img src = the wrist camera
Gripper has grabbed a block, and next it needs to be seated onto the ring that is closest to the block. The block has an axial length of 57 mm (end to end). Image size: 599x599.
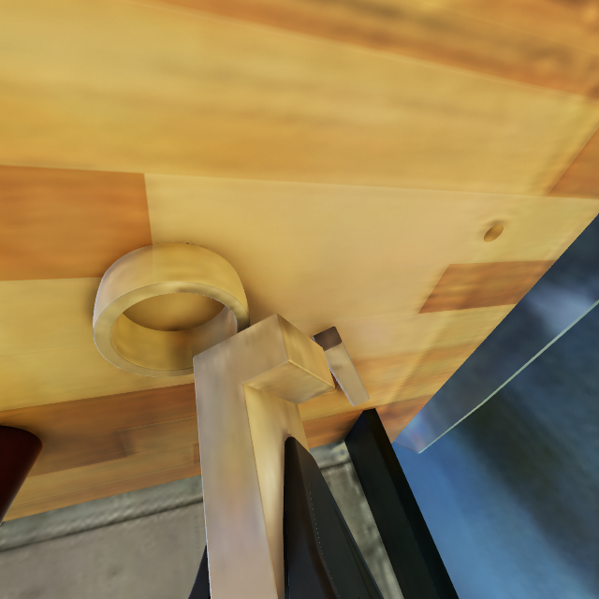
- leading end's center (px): [262, 351]
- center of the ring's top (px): [178, 336]
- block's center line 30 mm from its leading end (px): [283, 453]
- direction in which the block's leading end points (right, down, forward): [-0.25, -0.78, 0.57]
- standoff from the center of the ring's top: 3.8 mm
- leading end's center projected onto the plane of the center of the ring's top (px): [259, 341]

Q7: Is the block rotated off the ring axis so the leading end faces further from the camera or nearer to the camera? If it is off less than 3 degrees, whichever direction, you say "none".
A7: nearer

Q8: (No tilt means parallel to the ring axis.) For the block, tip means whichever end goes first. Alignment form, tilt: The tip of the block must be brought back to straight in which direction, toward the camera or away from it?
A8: The tip must be brought back 7° away from the camera.

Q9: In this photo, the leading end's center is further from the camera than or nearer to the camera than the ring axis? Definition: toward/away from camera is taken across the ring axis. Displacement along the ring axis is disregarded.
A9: further

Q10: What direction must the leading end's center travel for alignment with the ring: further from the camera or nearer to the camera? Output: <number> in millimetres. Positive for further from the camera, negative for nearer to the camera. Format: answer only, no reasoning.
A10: -10.1

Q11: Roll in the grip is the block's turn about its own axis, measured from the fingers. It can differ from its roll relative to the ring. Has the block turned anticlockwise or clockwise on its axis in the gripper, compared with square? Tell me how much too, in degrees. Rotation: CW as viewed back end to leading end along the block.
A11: 0 degrees

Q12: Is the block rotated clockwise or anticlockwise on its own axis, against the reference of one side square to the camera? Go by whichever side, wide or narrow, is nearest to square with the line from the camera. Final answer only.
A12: anticlockwise
